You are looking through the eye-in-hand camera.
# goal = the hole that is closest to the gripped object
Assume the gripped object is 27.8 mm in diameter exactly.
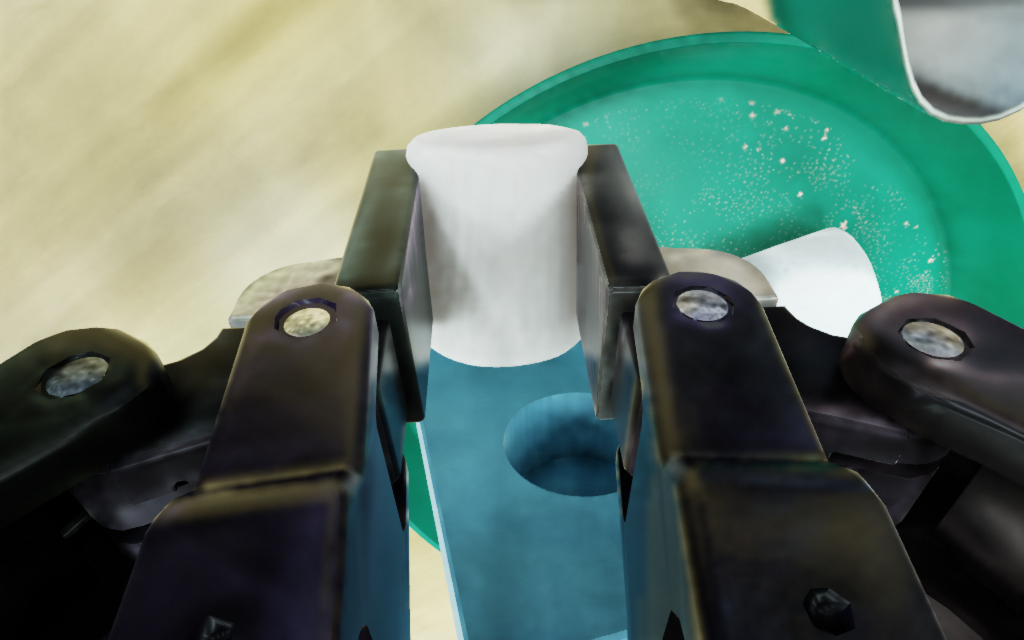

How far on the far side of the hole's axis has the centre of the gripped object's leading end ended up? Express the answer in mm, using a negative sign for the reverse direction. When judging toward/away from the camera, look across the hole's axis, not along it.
-9
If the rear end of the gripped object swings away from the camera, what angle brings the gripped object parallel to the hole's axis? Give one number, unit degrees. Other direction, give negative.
-5
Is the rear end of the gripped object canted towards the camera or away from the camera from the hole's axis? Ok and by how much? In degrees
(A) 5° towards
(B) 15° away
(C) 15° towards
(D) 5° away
D
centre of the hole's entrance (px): [579, 439]
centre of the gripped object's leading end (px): [505, 332]
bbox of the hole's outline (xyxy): [503, 392, 657, 496]
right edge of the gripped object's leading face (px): [586, 331]
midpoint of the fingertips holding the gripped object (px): [499, 201]
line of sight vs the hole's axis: 49°
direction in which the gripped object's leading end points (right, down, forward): [0.04, 0.91, 0.42]
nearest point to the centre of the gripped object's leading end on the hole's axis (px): [583, 306]
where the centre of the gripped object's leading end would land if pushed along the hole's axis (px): [511, 468]
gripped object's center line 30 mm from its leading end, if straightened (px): [496, 154]
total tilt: 5°
